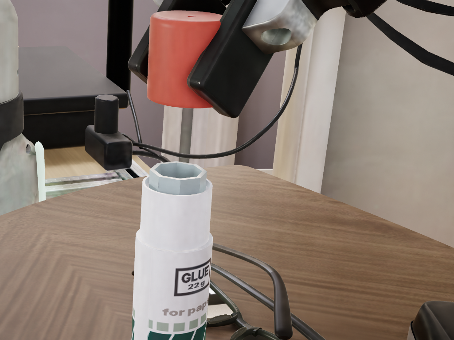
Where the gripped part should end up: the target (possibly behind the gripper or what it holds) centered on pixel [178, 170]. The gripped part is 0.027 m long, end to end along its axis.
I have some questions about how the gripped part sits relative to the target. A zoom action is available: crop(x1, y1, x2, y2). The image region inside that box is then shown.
crop(50, 0, 280, 230)
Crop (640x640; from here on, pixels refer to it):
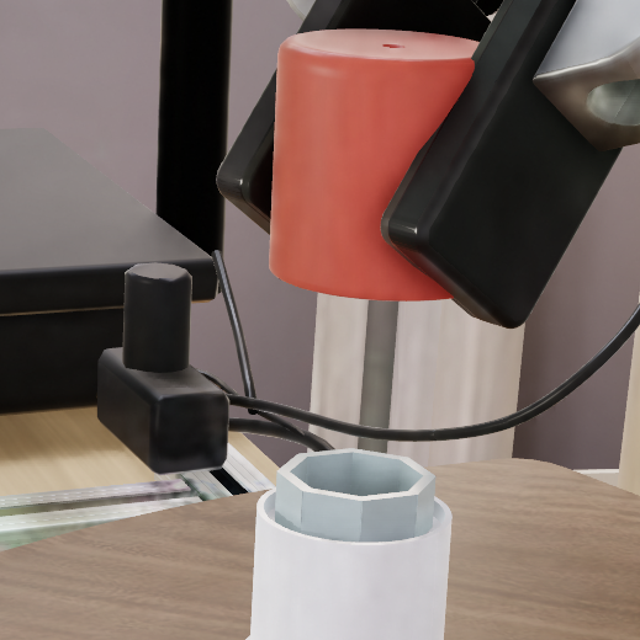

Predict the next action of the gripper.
It's lined up and straight, so guide it straight on.
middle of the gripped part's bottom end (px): (382, 273)
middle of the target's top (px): (356, 473)
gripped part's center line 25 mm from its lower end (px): (393, 57)
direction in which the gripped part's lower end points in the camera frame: [-0.06, 0.95, 0.32]
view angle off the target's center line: 71°
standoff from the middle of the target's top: 24.4 mm
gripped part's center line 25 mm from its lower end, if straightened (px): (395, 57)
